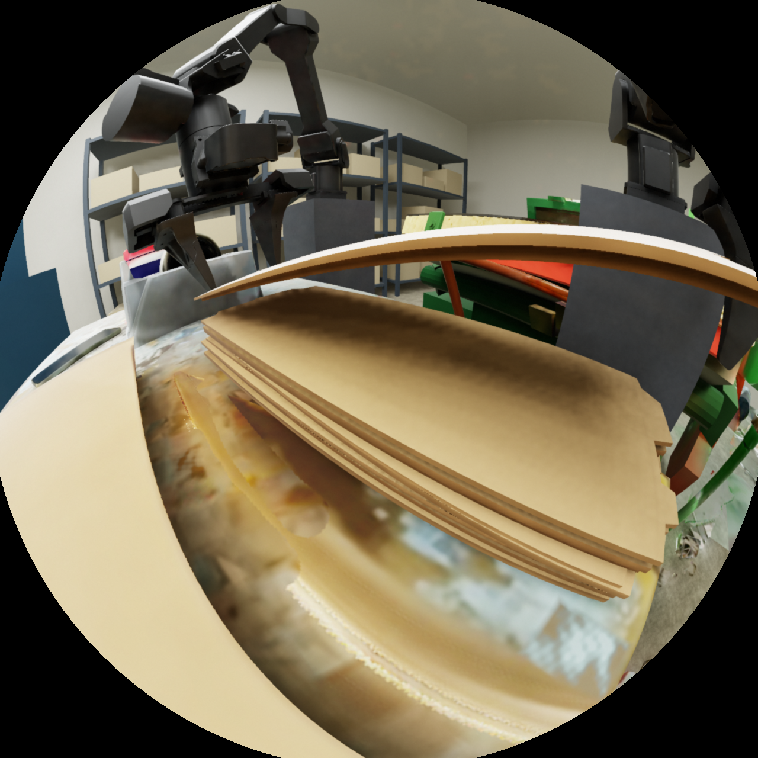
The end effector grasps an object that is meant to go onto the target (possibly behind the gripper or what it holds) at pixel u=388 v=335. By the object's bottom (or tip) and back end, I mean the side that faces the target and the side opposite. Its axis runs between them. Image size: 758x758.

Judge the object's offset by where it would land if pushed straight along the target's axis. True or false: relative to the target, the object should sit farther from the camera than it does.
False

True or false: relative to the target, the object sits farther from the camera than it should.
True

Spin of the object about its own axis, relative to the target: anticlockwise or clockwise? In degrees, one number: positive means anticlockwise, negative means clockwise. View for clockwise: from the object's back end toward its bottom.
0

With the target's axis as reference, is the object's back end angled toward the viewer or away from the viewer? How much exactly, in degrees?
1 deg away

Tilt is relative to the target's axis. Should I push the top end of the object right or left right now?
Right

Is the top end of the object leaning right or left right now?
Left
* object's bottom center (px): x=383, y=248
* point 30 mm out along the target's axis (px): x=389, y=279
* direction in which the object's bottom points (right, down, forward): [0.20, 0.84, 0.50]
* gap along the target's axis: 44.7 mm
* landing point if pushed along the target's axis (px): x=382, y=329
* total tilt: 12 deg
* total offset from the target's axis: 8.6 mm
